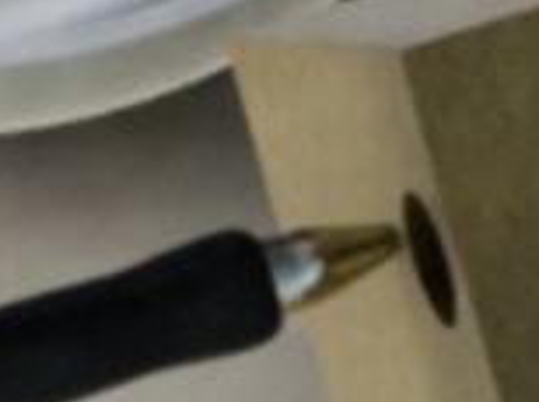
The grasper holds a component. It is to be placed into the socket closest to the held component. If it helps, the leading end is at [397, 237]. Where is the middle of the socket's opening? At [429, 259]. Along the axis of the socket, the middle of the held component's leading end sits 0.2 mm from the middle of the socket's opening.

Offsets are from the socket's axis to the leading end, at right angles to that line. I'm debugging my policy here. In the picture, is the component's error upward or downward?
Upward

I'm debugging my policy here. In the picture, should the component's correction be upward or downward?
Downward

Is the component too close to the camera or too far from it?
Too far

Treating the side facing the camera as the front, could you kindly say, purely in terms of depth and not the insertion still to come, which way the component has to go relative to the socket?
Toward the front
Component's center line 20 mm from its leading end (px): [206, 299]
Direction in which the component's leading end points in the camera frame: [0.93, -0.30, 0.19]
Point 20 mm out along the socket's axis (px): [236, 321]
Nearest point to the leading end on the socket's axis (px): [428, 260]
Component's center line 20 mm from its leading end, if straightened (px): [206, 297]
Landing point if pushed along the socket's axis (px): [399, 236]
